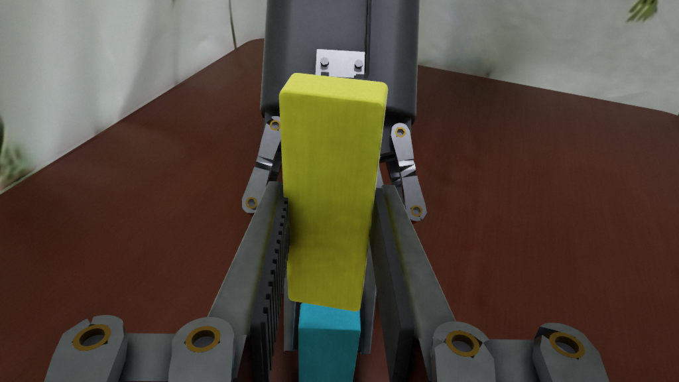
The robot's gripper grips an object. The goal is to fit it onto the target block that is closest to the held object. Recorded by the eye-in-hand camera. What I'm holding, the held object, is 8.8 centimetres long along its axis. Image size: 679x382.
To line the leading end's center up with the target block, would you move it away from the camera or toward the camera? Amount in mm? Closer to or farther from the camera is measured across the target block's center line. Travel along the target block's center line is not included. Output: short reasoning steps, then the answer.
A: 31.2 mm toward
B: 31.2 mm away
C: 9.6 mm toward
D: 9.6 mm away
Leading end at [326, 293], target block at [329, 315]
Gap along the axis ≈ 28.8 mm
Pushed straight on, it lands at [324, 333]
Its miss has a component of 18.6 px toward the camera
Scale that way ≈ 1.93 px/mm
Offset = 18.6 / 1.93 = 9.6 mm
So: D

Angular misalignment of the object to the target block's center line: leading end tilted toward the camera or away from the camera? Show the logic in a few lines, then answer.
If it were straight, the object would be seen about 37° from end-on
It's seen about 39° from end-on
Its top leans 39 - 37 = 2° away from the camera, so its leading end points toward the camera
So: toward

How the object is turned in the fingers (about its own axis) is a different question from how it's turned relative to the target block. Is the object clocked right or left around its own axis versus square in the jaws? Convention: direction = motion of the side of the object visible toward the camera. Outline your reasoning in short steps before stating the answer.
Across its leading end, its midline runs from [292, 288] to [361, 299]
Square in the fingers, that would run from [291, 293] to [361, 294]
So it's rolled about 10° left
So: left

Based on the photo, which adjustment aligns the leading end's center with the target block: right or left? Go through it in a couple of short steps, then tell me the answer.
Leading end at [326, 293], target block at [329, 315]
Gap along the axis ≈ 28.8 mm
Pushed straight on, it lands at [324, 333]
Its miss has a component of 4.4 px left
Scale that way ≈ 2.2 px/mm
Offset = 4.4 / 2.2 = 2.0 mm
So: right

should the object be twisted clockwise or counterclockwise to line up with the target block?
counterclockwise

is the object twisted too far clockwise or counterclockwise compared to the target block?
clockwise

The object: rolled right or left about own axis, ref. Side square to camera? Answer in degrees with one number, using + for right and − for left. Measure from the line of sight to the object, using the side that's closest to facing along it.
-9

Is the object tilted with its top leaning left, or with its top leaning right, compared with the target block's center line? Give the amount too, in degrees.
left, 1°

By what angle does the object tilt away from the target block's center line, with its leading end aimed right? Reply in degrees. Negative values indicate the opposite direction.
+1

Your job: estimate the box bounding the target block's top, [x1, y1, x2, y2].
[298, 301, 360, 330]

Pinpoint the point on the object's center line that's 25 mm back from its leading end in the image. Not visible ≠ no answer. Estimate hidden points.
[328, 249]

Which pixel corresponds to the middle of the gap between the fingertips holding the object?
[331, 212]

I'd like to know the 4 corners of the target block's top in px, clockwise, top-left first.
[300, 301], [359, 303], [360, 330], [298, 328]

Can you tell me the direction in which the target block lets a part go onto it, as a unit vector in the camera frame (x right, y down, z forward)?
[-0.06, 0.78, 0.63]
